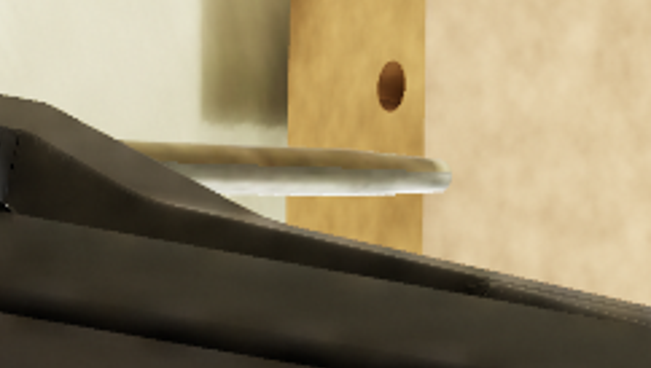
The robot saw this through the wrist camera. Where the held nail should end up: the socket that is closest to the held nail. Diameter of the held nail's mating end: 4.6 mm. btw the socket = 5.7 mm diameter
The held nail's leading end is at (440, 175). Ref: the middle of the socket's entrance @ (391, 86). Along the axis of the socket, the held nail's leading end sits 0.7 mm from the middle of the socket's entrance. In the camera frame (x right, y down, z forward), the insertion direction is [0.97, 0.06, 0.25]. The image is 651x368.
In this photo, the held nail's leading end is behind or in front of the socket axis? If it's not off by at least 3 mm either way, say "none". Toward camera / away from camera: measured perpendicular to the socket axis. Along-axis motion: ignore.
in front
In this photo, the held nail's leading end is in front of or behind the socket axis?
in front
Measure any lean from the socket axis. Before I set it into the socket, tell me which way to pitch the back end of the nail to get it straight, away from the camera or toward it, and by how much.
Away from the camera by 10°
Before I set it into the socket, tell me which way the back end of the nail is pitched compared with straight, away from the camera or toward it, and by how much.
Toward the camera by 10°
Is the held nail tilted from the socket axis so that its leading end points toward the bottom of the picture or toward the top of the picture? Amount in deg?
1° up
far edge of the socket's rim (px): (377, 86)
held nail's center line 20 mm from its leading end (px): (280, 170)
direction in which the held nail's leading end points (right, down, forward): [0.90, 0.04, 0.42]
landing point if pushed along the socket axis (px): (447, 175)
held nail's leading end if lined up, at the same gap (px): (385, 85)
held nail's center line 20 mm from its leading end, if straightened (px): (260, 165)
